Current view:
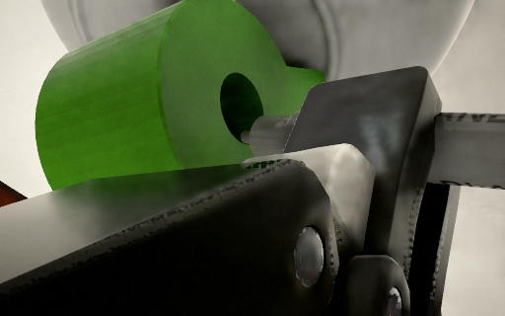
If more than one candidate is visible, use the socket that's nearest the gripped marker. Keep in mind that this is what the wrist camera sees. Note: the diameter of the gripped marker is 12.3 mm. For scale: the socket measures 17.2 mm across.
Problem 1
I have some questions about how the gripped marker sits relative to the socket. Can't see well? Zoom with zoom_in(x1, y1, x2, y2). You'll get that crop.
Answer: zoom_in(120, 60, 350, 290)
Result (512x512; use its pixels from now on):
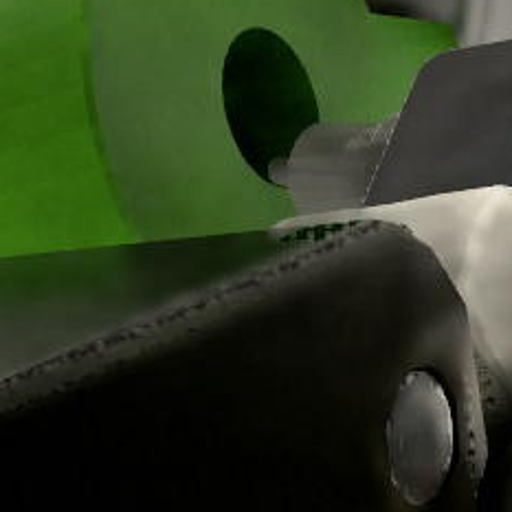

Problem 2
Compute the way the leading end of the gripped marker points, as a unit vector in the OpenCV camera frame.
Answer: [-0.73, -0.07, 0.68]

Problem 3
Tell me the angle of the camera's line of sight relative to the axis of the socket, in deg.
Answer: 56

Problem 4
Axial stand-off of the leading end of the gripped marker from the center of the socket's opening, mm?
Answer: 3.3 mm

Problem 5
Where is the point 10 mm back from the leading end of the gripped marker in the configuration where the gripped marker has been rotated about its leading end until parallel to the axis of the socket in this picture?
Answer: [357, 150]

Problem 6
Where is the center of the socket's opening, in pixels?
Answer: [273, 107]

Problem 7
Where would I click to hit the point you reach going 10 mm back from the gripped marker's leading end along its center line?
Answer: [349, 175]

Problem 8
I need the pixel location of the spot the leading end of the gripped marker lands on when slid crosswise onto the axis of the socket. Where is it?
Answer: [299, 100]

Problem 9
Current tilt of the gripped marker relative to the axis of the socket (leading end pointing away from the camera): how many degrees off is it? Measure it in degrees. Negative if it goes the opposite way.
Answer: +11

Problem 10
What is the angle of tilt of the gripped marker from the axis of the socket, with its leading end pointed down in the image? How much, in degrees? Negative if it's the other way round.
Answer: -11

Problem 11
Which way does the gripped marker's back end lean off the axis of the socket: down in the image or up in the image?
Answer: down

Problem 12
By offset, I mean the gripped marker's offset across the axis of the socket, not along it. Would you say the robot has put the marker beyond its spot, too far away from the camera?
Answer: No

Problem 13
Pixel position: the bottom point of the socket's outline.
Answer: [293, 187]

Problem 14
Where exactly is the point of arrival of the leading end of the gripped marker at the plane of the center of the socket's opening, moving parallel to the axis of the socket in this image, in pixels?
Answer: [245, 177]

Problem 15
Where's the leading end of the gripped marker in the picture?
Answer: [271, 170]
